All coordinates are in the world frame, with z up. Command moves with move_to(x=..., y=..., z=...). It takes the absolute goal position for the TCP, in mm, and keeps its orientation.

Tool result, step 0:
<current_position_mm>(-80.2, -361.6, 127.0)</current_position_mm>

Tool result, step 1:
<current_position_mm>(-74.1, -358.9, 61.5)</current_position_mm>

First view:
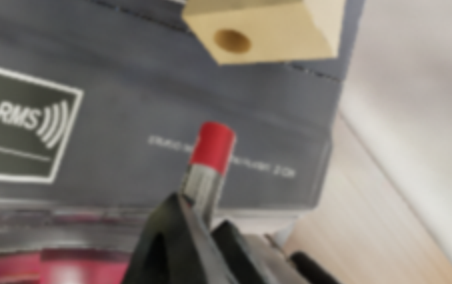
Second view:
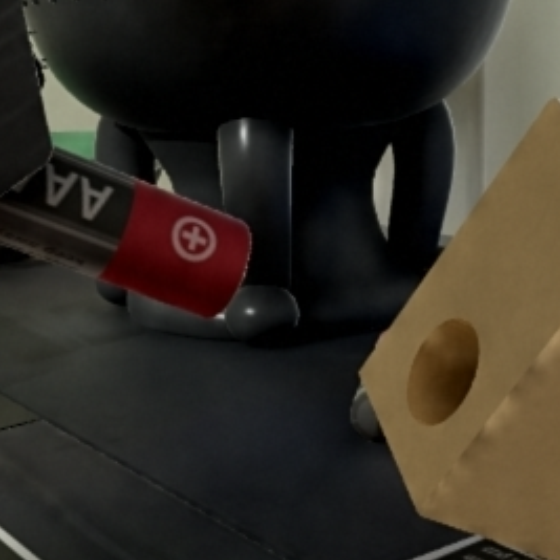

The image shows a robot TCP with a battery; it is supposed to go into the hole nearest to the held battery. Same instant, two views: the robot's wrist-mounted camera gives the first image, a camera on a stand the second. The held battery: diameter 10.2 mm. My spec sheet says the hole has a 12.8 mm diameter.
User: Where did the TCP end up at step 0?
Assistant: (-80.2, -361.6, 127.0)
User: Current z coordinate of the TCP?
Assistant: 61.5 mm
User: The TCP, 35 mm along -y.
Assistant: move_to(x=-74.1, y=-393.9, z=61.5)
